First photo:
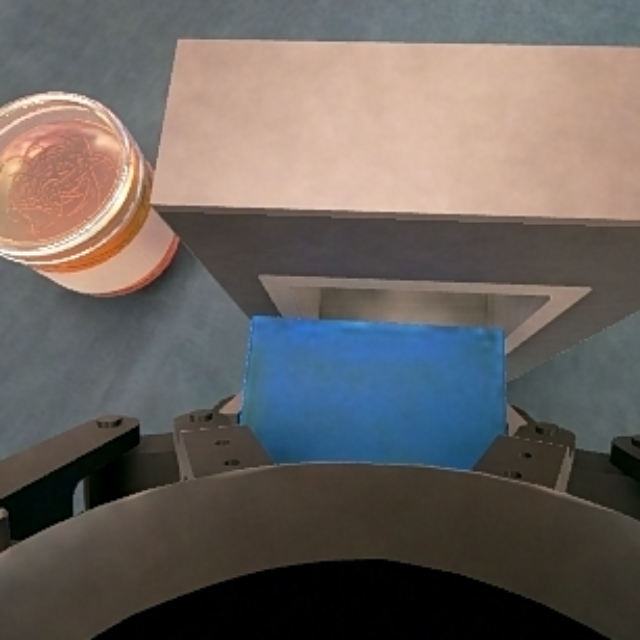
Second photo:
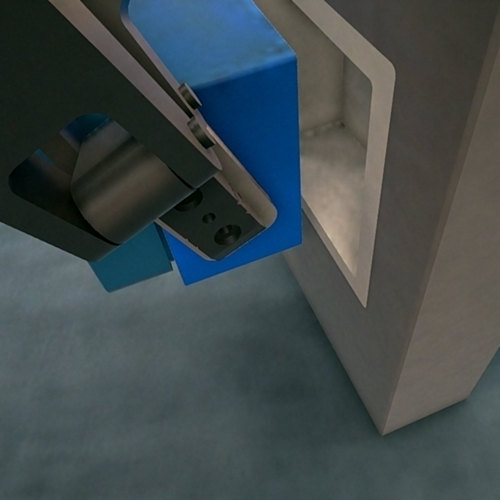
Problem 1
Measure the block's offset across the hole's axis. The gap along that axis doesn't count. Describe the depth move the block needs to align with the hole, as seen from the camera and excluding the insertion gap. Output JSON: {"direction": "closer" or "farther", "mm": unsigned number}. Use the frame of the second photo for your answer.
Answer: {"direction": "closer", "mm": 5.6}
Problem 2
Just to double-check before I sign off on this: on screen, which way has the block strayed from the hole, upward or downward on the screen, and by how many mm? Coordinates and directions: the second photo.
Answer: Upward, 10.5 mm
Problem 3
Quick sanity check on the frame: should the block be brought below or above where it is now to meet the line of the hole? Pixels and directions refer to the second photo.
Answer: Below
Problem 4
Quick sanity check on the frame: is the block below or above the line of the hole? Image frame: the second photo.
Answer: Above
